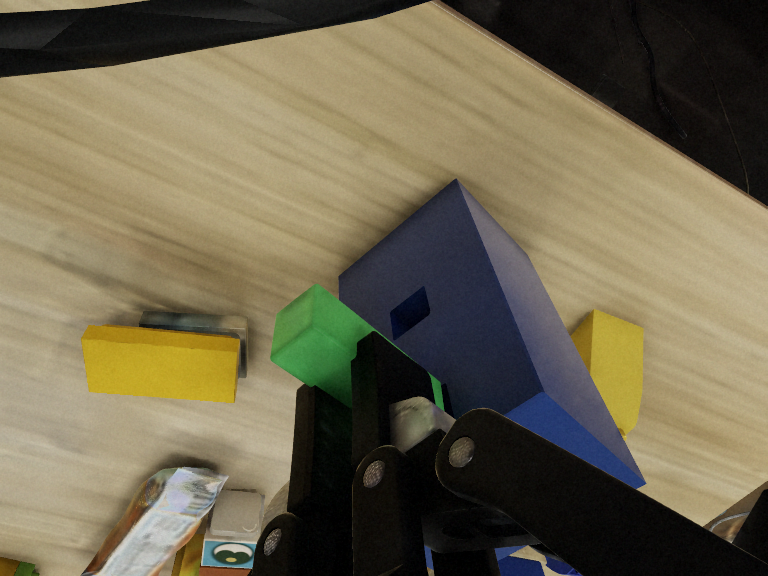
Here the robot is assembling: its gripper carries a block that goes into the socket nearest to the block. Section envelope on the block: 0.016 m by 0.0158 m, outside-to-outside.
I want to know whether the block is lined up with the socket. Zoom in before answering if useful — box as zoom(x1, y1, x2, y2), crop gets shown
zoom(240, 250, 520, 530)
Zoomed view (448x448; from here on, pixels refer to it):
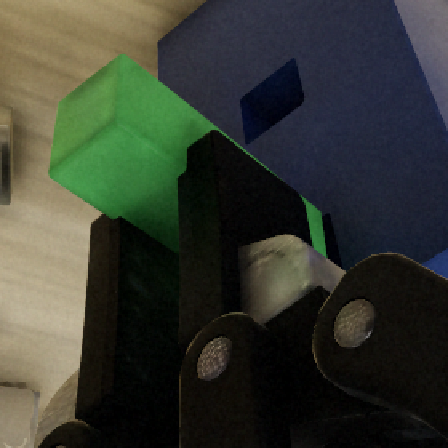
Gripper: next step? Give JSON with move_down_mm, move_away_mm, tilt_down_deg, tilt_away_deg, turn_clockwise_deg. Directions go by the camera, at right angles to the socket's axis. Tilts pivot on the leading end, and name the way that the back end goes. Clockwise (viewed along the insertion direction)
{"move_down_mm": -0.1, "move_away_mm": 0.4, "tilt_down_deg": 0, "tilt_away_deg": 0, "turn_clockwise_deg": -5}
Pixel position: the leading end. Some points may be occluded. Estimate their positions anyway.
x=293, y=265
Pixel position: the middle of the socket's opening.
x=300, y=270
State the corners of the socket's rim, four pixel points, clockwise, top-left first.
x=260, y=259, x=330, y=211, x=346, y=283, x=269, y=332
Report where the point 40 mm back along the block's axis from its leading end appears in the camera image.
x=126, y=145
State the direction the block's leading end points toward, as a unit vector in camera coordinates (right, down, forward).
[0.67, 0.57, 0.47]
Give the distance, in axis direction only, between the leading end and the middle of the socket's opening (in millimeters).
2.2 mm
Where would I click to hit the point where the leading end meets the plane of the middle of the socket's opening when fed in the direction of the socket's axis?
x=301, y=271
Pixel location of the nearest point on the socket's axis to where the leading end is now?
x=292, y=264
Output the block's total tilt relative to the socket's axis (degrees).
0°
